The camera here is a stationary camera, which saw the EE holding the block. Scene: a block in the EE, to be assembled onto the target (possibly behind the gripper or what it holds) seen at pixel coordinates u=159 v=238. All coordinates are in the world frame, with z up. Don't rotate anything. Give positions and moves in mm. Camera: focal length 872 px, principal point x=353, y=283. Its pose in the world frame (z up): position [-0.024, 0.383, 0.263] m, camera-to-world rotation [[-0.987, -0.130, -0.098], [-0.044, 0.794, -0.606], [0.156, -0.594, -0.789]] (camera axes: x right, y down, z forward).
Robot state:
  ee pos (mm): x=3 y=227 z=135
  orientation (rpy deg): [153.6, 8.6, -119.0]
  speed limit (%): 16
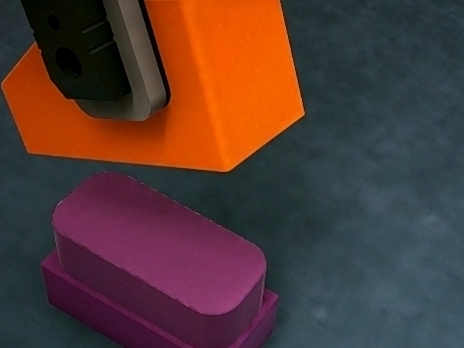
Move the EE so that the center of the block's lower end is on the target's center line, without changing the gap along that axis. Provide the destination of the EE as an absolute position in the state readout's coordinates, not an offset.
x=5 y=226 z=135
